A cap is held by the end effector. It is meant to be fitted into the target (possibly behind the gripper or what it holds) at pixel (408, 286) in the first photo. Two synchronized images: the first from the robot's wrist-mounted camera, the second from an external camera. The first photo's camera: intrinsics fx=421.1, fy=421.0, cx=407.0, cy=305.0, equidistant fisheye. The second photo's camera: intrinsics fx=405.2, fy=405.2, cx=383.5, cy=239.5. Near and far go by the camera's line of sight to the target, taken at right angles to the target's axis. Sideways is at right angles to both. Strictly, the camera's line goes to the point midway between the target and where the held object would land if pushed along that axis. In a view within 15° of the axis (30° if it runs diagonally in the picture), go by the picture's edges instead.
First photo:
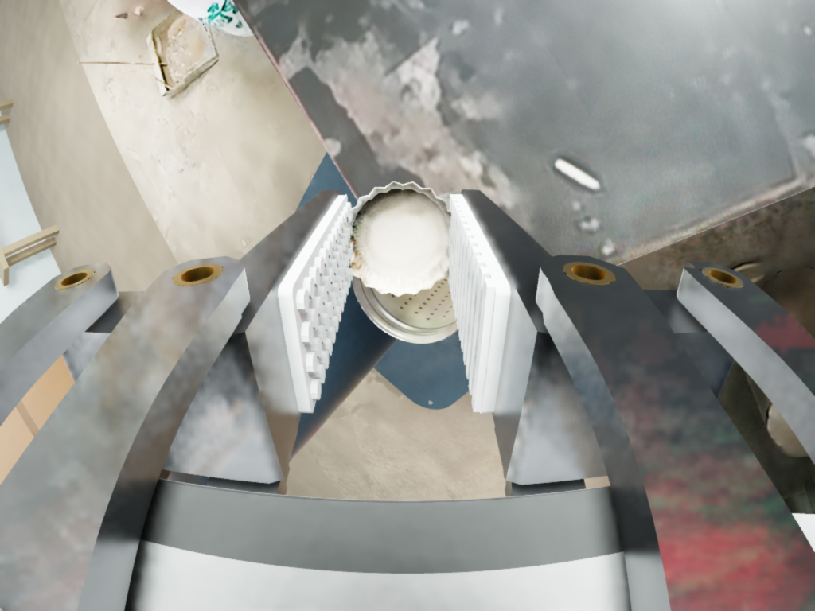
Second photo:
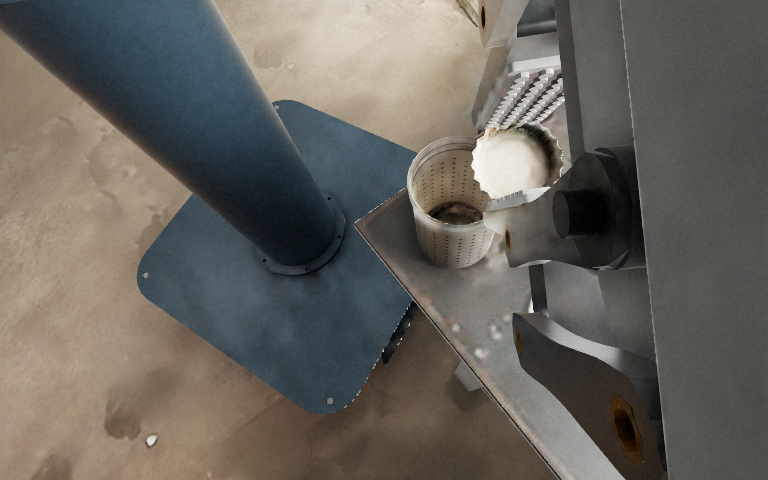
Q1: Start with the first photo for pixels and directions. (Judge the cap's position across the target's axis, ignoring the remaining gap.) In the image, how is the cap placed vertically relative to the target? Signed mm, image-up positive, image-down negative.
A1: +12.1 mm

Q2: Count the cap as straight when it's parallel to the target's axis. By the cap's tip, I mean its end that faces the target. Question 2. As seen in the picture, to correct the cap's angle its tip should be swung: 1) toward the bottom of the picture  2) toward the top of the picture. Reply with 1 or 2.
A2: 1

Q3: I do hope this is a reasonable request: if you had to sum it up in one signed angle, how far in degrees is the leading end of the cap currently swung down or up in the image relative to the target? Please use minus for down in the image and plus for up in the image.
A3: +17.5°

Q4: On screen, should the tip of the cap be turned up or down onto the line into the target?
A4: down

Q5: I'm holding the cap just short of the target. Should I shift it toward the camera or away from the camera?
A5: I should shift it away from the camera.

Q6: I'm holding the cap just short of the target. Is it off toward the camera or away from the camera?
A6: It's off toward the camera.

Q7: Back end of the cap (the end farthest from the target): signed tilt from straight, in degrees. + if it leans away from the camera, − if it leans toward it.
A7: -16.7°
